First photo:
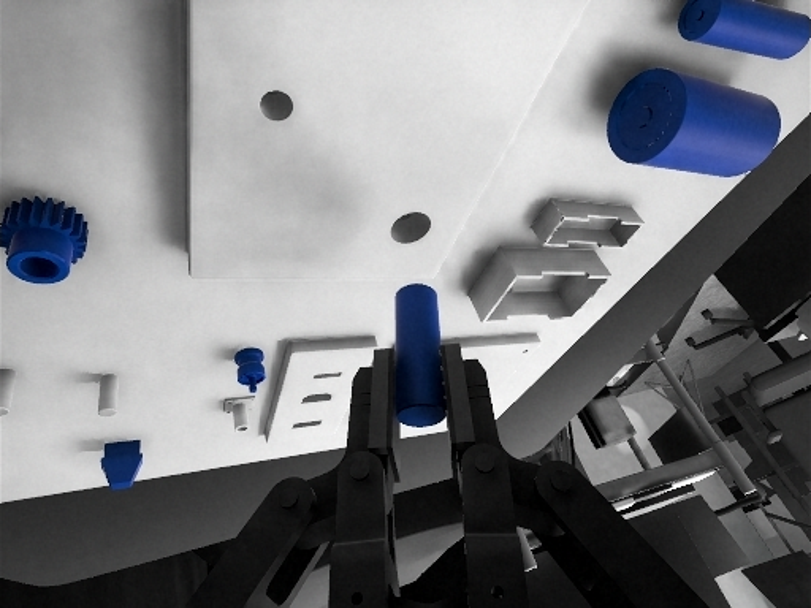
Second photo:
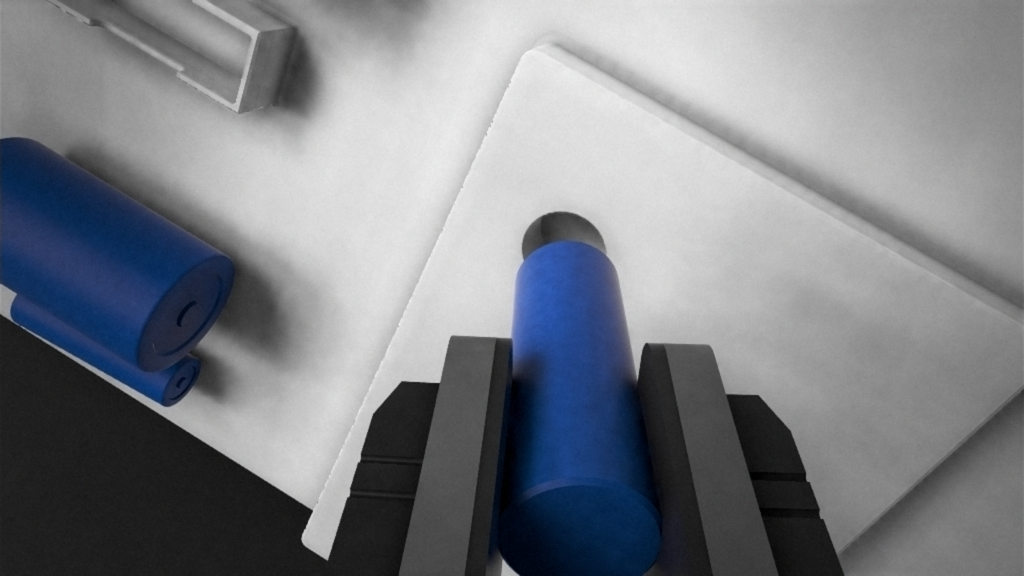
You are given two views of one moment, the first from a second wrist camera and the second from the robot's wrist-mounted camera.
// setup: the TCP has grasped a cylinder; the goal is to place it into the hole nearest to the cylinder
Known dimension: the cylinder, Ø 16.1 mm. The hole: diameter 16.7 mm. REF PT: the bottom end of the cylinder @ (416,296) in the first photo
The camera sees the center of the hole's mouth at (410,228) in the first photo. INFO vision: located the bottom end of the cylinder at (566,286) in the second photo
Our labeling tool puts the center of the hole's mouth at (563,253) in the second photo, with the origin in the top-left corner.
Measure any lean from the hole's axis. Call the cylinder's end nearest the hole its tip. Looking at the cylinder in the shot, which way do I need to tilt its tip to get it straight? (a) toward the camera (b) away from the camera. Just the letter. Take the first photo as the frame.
a
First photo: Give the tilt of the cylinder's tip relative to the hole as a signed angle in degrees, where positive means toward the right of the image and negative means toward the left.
+14°
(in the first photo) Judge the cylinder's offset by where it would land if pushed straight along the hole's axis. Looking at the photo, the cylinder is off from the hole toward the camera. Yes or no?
No
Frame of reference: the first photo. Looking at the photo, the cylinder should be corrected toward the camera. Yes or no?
Yes
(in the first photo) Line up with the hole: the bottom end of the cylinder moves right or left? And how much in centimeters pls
right, 0.8 cm
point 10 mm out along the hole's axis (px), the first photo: (418,246)
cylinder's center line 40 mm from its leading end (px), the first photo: (420,390)
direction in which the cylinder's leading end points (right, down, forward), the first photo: [-0.02, -0.78, 0.63]
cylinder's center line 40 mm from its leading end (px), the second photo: (576,472)
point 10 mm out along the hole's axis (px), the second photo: (550,272)
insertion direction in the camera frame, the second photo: [0.30, -0.40, 0.87]
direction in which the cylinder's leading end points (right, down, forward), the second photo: [0.04, -0.50, 0.87]
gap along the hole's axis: 2.8 cm
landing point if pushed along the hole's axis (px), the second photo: (601,227)
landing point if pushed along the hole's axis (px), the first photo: (395,243)
